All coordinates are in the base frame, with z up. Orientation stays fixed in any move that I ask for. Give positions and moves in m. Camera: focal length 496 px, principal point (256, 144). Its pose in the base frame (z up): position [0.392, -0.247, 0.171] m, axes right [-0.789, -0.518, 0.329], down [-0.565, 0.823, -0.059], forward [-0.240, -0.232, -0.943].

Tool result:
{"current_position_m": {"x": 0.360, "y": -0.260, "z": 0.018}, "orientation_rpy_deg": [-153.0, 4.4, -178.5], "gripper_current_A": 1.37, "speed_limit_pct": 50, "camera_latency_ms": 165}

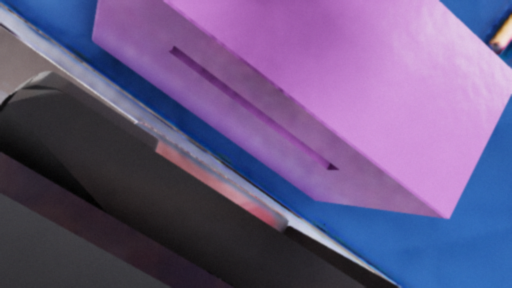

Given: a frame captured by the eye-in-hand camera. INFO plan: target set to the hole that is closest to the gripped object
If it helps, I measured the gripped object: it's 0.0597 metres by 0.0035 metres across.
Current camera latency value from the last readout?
165 ms
